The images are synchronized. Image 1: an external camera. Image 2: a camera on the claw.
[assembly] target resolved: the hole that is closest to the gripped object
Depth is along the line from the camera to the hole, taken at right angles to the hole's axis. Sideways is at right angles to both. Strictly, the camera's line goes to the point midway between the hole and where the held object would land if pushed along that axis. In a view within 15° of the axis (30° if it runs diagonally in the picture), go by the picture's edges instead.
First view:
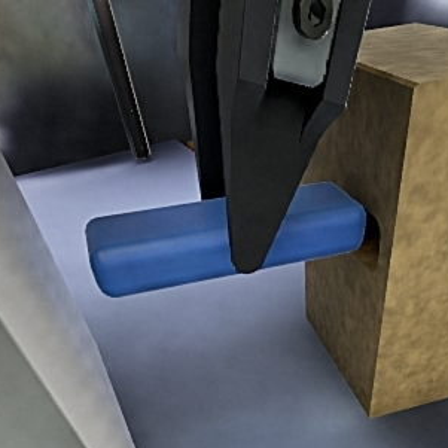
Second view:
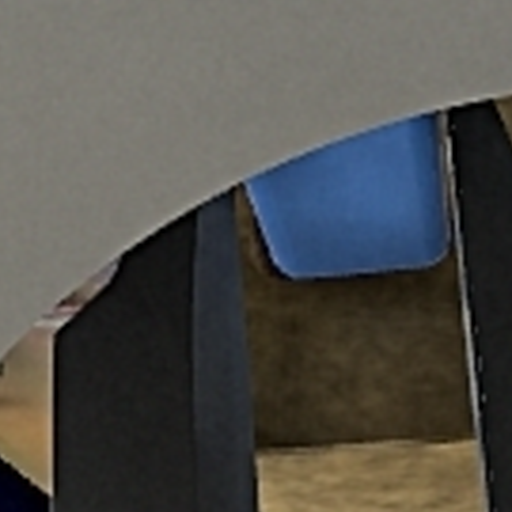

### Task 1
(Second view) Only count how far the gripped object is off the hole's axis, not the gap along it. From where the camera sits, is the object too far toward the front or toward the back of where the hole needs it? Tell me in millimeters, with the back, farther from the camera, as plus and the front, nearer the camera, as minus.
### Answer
-4 mm

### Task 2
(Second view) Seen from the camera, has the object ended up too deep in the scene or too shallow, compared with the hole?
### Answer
Too shallow

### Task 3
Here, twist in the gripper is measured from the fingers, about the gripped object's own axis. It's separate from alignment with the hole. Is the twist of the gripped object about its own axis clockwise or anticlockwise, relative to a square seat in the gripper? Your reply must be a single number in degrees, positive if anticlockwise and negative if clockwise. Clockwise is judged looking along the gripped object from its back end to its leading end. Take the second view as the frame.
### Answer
-1

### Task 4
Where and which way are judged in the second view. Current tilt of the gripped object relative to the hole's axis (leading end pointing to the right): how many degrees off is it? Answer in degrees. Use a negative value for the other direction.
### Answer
4

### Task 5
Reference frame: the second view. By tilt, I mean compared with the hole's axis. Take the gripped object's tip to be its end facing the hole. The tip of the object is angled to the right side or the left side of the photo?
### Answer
It is angled to the right side.

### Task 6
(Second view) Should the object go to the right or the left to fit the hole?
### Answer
It should go to the left.

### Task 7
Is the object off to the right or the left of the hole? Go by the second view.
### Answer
It's off to the right.

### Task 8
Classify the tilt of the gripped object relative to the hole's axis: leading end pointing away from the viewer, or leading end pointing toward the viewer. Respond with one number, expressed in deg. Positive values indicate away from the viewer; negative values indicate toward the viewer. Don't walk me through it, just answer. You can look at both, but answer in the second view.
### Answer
3

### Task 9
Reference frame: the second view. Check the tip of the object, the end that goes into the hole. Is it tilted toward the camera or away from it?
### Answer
Away from it

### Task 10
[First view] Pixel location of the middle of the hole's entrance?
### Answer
(359,232)

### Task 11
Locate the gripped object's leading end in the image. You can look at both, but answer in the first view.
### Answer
(350,214)

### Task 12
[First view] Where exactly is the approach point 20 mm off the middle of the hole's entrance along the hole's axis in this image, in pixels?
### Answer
(289,248)

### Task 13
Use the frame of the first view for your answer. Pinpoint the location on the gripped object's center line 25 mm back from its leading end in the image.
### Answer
(263,229)

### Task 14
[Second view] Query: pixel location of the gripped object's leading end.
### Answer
(365,248)

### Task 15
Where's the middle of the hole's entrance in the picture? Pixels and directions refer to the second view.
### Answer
(342,235)

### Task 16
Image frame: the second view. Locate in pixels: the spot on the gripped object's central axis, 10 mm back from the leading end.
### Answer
(354,202)

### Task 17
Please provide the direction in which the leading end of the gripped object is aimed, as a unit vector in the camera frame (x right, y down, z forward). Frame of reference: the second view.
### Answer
[0.08, 0.66, 0.75]

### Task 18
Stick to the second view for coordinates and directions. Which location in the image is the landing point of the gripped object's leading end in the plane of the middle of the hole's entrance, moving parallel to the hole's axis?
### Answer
(366,256)

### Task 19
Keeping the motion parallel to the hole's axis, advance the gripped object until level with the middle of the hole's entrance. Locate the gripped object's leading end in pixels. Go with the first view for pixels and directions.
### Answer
(356,213)

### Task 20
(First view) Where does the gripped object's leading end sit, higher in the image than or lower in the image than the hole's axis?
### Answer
higher

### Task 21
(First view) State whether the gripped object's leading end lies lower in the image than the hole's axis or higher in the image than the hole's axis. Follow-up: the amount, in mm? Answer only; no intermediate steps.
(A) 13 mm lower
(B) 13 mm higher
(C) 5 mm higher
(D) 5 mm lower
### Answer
C
